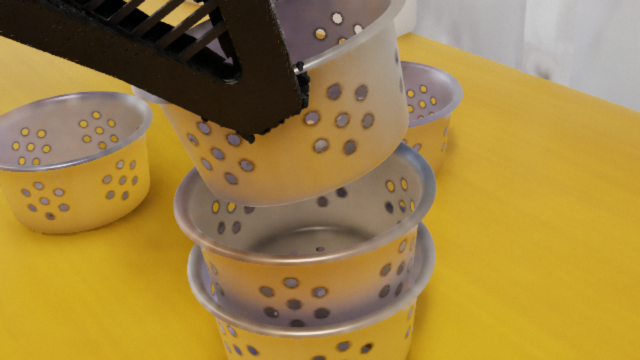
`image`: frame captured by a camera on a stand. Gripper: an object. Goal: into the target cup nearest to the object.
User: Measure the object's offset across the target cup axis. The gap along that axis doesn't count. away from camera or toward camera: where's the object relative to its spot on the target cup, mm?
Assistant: away from camera, 3.6 mm

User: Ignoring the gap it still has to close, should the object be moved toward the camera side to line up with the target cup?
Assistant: Yes

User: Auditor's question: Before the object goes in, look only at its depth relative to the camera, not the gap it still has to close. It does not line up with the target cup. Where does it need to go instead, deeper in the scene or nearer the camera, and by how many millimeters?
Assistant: Nearer the camera, 3.6 mm

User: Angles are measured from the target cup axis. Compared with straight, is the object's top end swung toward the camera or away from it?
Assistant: The top end is swung away from the camera.

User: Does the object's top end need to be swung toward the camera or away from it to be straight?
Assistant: The top end needs to be swung toward the camera.

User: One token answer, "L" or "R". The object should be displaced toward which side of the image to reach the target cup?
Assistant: L

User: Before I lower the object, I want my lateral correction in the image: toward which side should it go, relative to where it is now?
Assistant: The left.

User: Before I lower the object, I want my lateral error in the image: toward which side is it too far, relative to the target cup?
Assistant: The right.

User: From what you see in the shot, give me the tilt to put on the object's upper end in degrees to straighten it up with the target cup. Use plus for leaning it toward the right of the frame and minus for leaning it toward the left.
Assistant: 13°

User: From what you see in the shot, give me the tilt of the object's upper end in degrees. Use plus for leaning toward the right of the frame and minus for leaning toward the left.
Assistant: -13°

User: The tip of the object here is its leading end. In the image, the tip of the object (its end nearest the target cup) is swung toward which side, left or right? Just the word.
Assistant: right
